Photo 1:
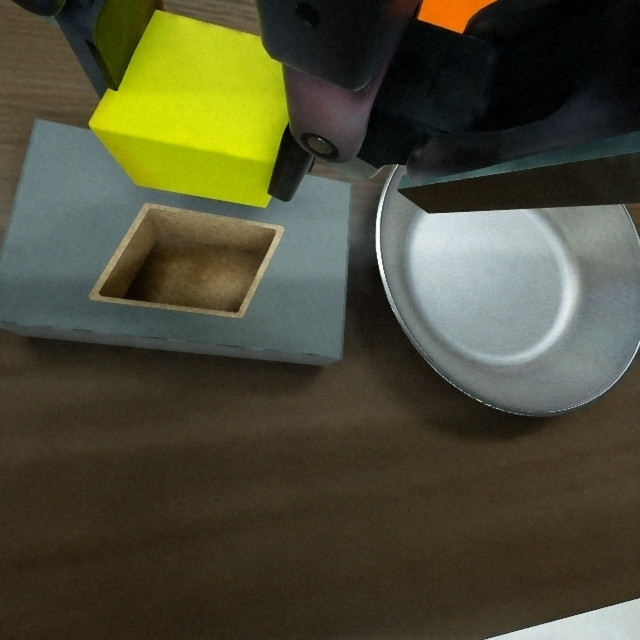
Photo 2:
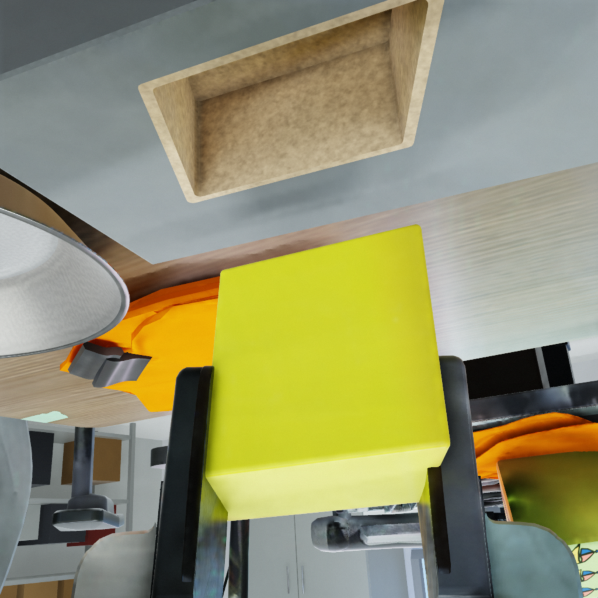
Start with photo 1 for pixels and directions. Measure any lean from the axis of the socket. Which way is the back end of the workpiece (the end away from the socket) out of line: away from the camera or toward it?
Toward it

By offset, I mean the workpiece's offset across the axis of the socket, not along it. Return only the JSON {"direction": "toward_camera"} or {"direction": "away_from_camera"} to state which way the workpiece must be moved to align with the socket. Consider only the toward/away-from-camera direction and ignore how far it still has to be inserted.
{"direction": "toward_camera"}

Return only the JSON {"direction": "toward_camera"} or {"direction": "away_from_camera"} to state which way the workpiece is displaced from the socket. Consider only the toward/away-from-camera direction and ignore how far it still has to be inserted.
{"direction": "away_from_camera"}

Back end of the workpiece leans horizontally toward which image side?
Left

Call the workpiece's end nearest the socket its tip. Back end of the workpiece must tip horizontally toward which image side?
Right

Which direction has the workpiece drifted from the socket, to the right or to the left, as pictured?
It has drifted to the right.

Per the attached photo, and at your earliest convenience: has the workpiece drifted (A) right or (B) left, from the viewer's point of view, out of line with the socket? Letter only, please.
A
